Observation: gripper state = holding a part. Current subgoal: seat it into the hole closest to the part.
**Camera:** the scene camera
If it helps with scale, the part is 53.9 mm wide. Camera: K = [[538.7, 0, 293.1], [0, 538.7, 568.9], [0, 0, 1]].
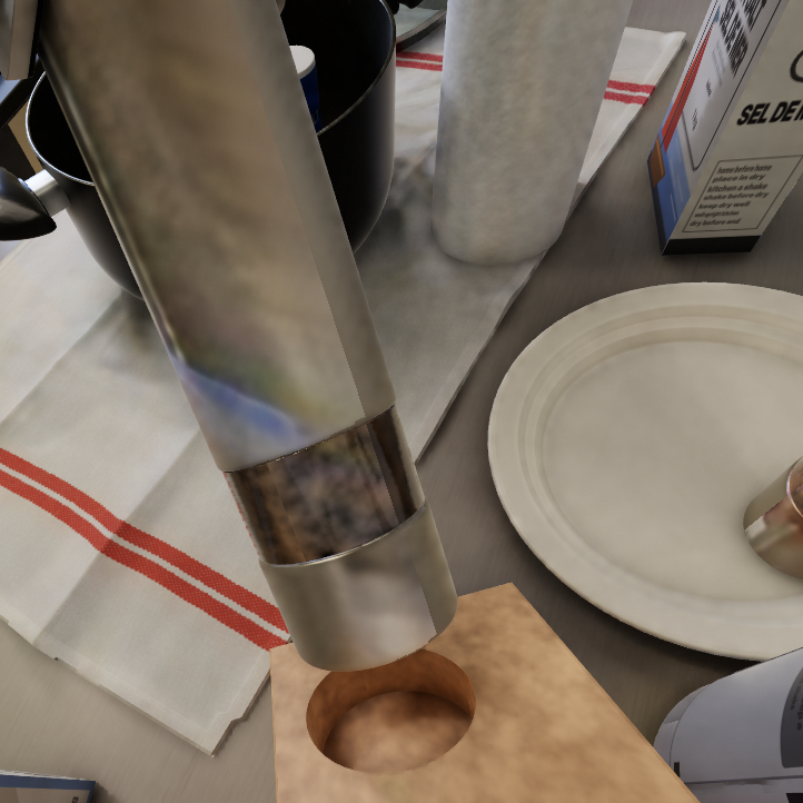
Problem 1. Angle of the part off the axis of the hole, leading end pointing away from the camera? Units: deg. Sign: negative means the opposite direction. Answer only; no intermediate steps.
-9
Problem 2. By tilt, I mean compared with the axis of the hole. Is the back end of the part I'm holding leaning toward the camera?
No.
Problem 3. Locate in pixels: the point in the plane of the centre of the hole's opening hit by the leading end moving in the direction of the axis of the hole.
(391, 685)
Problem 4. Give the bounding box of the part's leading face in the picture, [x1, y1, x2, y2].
[298, 582, 458, 674]
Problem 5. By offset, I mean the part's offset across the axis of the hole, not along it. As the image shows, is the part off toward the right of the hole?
Yes
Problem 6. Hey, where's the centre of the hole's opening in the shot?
(387, 702)
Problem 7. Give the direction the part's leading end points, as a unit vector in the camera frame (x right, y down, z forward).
[0.36, 0.87, 0.33]
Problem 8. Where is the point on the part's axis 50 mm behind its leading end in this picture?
(322, 480)
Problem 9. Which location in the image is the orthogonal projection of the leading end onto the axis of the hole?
(370, 639)
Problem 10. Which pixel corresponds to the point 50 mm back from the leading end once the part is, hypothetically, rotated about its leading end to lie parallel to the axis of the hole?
(339, 483)
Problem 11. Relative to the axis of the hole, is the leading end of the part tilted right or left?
Right
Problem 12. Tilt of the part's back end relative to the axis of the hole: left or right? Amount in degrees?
Left, 5 deg
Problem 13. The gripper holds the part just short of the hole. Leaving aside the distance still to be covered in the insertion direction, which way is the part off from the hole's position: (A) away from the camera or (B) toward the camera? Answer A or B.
A
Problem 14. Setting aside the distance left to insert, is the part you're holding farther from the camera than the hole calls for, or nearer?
Farther
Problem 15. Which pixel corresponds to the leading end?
(375, 623)
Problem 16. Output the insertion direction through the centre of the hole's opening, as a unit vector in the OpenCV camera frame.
[0.28, 0.84, 0.47]
